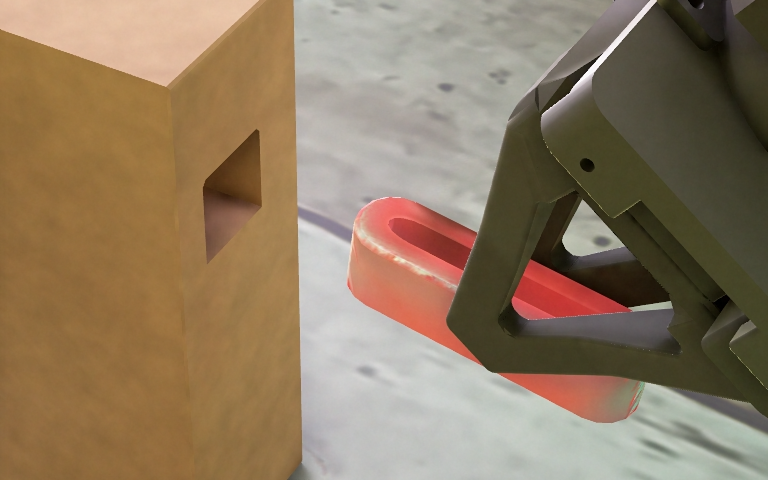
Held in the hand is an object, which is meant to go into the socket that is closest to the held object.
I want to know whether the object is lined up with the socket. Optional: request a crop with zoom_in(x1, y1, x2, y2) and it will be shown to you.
zoom_in(70, 50, 500, 480)
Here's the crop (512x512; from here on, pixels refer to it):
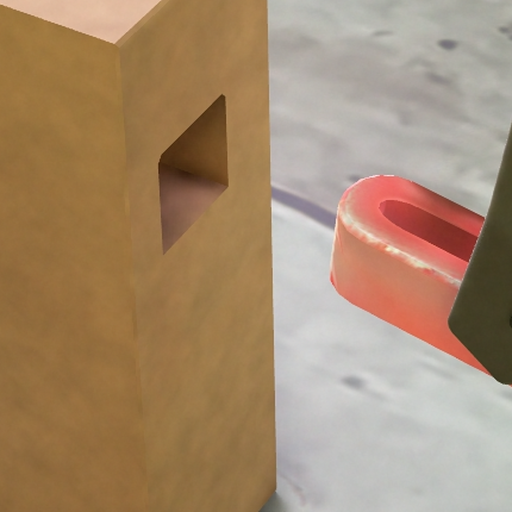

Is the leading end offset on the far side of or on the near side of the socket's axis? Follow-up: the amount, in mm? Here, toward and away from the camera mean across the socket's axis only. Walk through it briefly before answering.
Leading end at (341, 220), socket at (194, 172)
Gap along the axis ≈ 29.7 mm
Pushed straight in, it lands at (193, 166)
Its miss has a component of 3.0 px to the near side
Scale that way ≈ 2.47 px/mm
Offset = 3.0 / 2.47 = 1.2 mm
Answer: near side, 1.2 mm

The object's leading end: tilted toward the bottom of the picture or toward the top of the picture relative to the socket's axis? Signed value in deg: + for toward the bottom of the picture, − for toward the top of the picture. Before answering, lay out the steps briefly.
Leading end at (341, 220)
20 mm back along its center line: (443, 271)
If it were straight, that would be at (446, 257)
The difference has a component of 14.1 px toward the bottom of the picture
At about 5.96 px/mm, that's 14.1 / 5.96 = 2.4 mm
Its tail end leans asin(2.4 / 20) = 7° that way, so its leading end points toward the top of the picture
Answer: -7

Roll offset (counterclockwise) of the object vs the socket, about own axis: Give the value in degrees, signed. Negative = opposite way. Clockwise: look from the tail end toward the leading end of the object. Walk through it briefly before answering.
Across its leading end, its midline runs from (327, 237) to (356, 203)
Matched to the socket, that would run from (327, 235) to (356, 204)
So it's rolled about 3° counterclockwise
Answer: +3

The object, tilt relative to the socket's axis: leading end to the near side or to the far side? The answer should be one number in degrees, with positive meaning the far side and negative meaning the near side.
-5

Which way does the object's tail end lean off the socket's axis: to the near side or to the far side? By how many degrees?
far side, 5°

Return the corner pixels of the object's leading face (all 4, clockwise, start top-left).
(361, 169), (351, 236), (322, 270), (331, 203)

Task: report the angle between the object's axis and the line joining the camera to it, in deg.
73°

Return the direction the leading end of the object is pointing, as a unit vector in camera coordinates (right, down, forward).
[-0.85, -0.44, 0.28]

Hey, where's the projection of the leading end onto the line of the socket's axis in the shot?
(342, 226)
